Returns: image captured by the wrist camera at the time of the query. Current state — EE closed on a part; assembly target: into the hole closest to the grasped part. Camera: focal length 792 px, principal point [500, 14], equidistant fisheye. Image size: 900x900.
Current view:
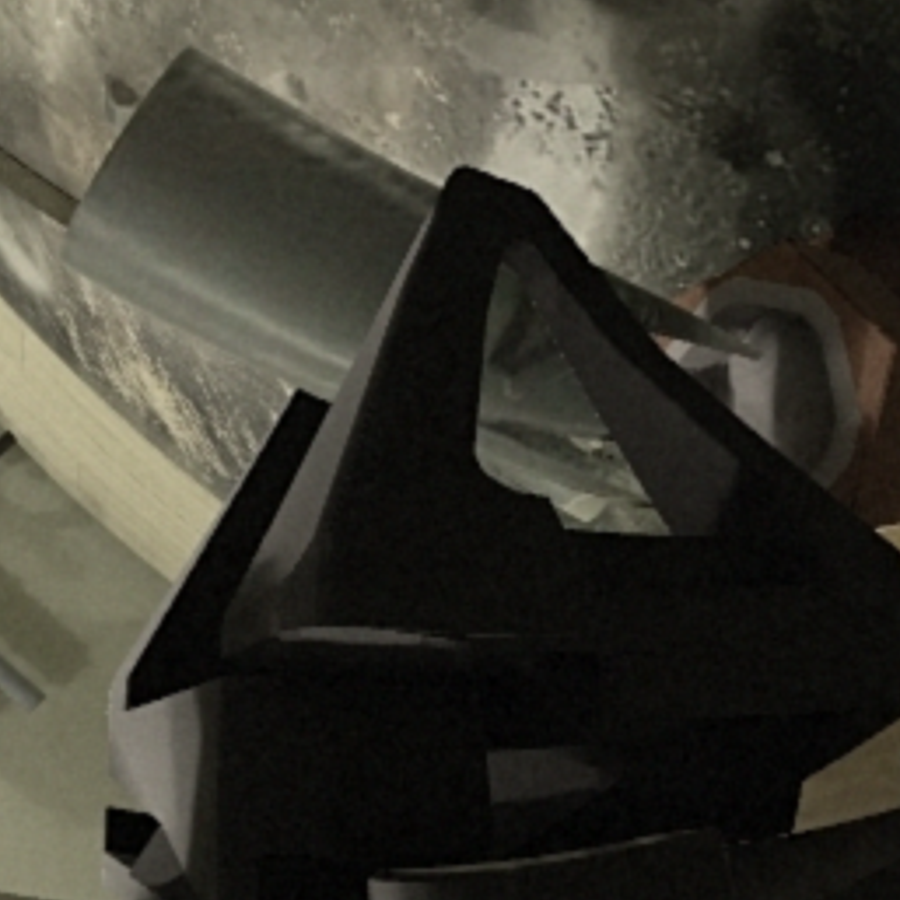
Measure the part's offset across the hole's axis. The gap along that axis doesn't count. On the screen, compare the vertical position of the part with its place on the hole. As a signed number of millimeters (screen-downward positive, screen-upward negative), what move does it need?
-4.4 mm
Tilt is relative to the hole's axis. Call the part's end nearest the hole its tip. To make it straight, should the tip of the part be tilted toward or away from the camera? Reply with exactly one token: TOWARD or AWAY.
AWAY
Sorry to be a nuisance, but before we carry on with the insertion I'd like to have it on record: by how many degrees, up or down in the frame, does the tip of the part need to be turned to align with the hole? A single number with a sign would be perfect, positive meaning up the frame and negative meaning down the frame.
+12°
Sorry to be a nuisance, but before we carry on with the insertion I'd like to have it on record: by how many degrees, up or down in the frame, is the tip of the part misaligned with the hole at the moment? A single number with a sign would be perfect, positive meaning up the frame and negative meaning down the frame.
-12°
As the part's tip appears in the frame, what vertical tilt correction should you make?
Tip tilted up
